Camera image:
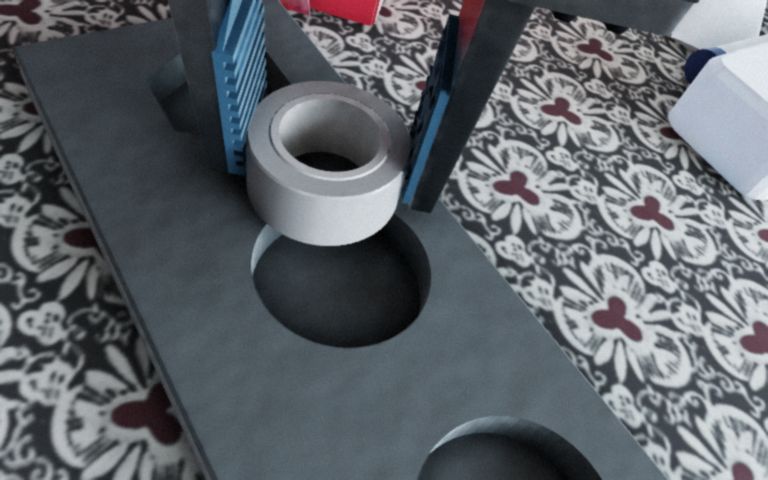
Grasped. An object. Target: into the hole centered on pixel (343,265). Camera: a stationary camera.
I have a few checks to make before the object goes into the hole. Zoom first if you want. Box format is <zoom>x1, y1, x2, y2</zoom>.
<zoom>140, 0, 590, 450</zoom>
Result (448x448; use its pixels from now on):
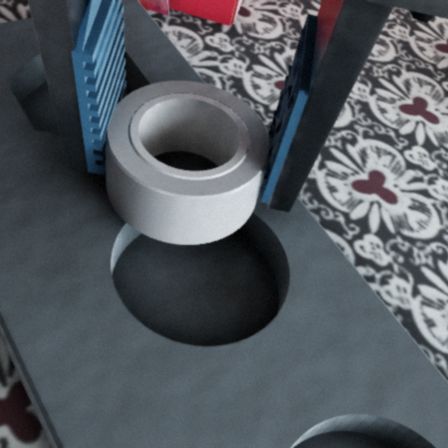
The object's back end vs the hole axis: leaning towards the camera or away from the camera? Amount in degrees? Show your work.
If it were straight, the object would be seen about 41° from end-on
It's seen about 41° from end-on
Its back end leans 41 - 41 = 0°
=> 0°
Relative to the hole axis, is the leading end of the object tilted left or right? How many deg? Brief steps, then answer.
Leading end at (183, 184)
10 mm back along its center line: (186, 158)
If it were straight, that would be at (187, 158)
The difference has a component of 0.7 px left
At about 4.02 px/mm, that's 0.7 / 4.02 = 0.2 mm
Its back end leans asin(0.2 / 10) = 1° that way, so its leading end points right
=> right, 1°
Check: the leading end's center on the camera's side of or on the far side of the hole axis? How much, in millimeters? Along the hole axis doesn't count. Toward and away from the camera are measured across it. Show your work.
Leading end at (183, 184), hole at (202, 263)
Gap along the axis ≈ 0.5 mm
Pushed straight in, it lands at (182, 186)
Its miss has a component of 72.3 px away from the camera
Scale that way ≈ 3.12 px/mm
Offset = 72.3 / 3.12 = 23.2 mm
=> far side, 23.2 mm
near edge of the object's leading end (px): (169, 244)
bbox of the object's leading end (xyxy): [106, 131, 256, 245]
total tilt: 1°
